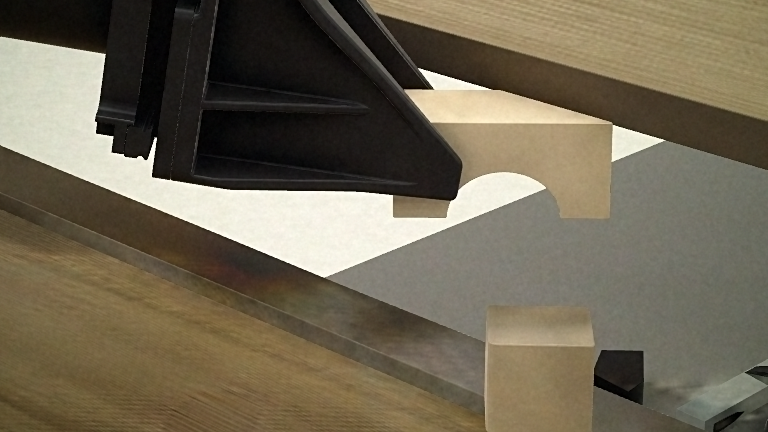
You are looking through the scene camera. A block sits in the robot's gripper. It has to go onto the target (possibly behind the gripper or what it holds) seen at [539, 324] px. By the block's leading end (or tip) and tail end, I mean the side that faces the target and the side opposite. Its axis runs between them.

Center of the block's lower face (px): (499, 200)
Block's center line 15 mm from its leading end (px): (500, 151)
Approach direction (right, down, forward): [-0.01, 0.93, 0.36]
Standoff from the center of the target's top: 33 mm
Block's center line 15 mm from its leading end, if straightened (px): (501, 151)
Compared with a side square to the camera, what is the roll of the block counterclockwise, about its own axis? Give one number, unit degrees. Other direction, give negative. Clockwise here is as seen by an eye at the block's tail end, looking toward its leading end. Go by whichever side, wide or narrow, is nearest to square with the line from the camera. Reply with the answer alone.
+2
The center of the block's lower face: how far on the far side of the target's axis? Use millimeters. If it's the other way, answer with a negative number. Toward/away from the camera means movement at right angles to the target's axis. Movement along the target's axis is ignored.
+13
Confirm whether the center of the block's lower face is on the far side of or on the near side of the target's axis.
Far side
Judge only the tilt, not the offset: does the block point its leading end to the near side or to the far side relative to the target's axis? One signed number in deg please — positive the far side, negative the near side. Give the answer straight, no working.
0
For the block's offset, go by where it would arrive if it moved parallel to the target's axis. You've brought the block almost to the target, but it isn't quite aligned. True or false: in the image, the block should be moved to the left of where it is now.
False
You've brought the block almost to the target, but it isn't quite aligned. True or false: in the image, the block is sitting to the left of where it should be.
True
